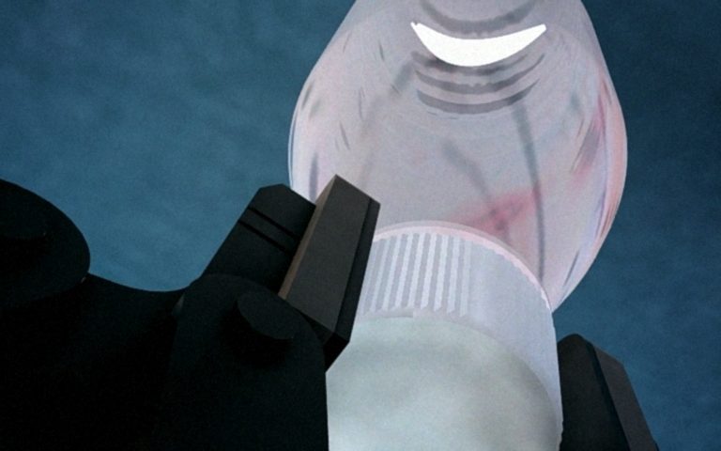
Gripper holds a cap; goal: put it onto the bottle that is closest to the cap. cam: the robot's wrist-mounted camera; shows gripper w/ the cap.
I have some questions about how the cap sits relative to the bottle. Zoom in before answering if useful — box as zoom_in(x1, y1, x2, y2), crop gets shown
zoom_in(271, 1, 721, 451)
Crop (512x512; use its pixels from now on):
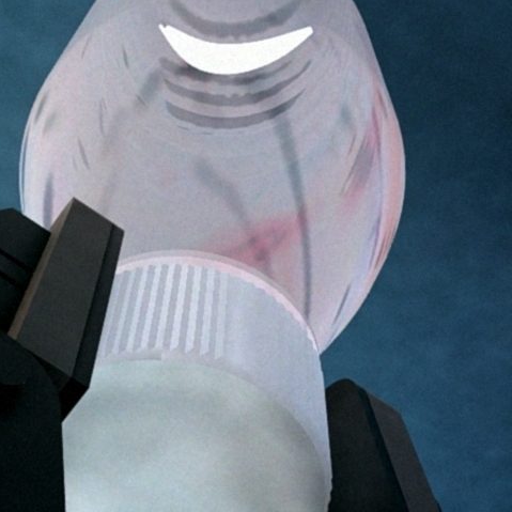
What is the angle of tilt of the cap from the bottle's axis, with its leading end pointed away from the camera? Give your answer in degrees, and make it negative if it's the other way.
+3
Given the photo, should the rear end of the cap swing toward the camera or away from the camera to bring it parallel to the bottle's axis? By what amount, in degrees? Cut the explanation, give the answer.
Away, 3°
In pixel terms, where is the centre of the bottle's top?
[181, 374]
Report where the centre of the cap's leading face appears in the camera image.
[178, 385]
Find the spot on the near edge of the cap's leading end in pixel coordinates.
[194, 262]
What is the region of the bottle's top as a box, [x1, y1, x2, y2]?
[50, 259, 319, 474]
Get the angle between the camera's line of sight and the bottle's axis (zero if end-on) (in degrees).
38°
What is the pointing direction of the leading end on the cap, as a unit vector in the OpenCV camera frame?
[0.15, -0.46, 0.87]
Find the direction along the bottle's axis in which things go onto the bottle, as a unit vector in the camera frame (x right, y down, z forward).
[0.16, -0.50, 0.85]
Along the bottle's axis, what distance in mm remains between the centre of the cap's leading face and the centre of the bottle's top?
2 mm
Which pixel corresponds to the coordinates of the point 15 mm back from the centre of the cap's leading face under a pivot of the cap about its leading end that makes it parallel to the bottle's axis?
[166, 477]
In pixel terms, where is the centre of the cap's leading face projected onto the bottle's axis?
[180, 385]
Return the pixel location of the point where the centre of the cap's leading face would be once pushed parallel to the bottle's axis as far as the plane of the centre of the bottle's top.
[180, 375]
